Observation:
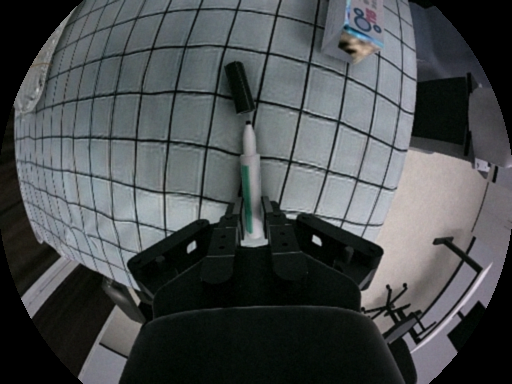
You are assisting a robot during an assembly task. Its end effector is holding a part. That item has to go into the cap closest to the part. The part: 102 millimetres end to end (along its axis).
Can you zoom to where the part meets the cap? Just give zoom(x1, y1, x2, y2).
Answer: zoom(200, 80, 300, 180)
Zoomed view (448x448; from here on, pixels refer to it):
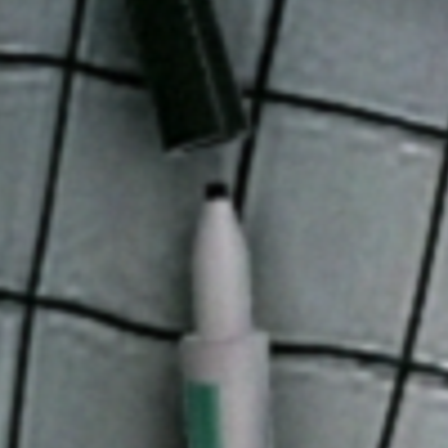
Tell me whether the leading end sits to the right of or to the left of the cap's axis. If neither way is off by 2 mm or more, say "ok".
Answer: ok
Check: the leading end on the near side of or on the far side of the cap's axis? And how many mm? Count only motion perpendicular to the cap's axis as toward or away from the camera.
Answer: Can't tell exactly from this view: somewhere between 15.0 mm to the near side and 13.0 mm to the far side. A closer look or another angle would help.
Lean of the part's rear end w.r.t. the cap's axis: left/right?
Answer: left
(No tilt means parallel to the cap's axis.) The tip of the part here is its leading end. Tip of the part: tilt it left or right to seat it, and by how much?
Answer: Left by 12°
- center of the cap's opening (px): (208, 144)
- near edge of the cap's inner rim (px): (207, 140)
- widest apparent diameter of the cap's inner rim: 59 px
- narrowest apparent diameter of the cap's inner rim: 7 px
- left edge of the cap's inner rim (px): (179, 151)
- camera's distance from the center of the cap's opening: 14.2 cm
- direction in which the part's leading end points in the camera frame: [-0.05, -0.94, -0.34]
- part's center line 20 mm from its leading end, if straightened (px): (244, 291)
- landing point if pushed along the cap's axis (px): (205, 145)
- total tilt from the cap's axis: 12°
